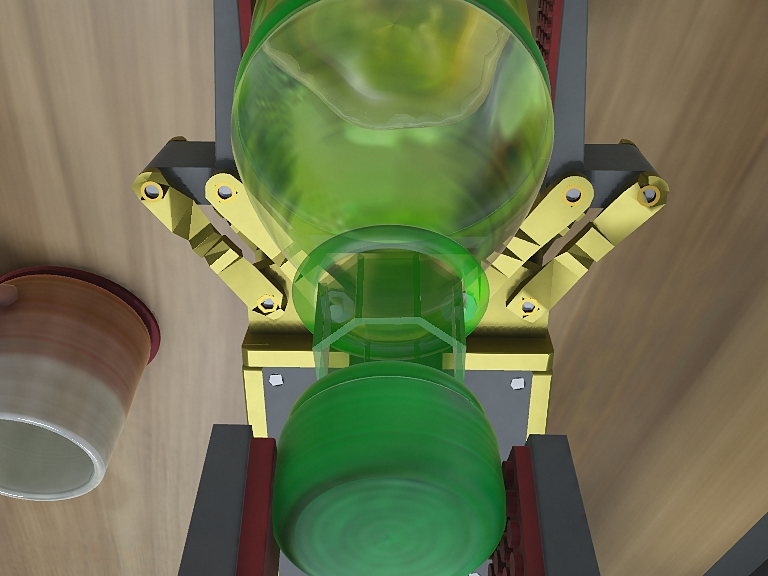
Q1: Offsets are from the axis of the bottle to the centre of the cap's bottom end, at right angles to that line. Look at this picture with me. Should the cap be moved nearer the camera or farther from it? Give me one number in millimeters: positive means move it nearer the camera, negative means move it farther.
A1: -2 mm
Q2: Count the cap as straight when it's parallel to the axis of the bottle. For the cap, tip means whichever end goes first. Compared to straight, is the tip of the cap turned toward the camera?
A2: No
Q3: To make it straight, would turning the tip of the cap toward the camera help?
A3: Yes
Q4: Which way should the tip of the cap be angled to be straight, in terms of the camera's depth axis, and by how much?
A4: Toward the camera, 10°
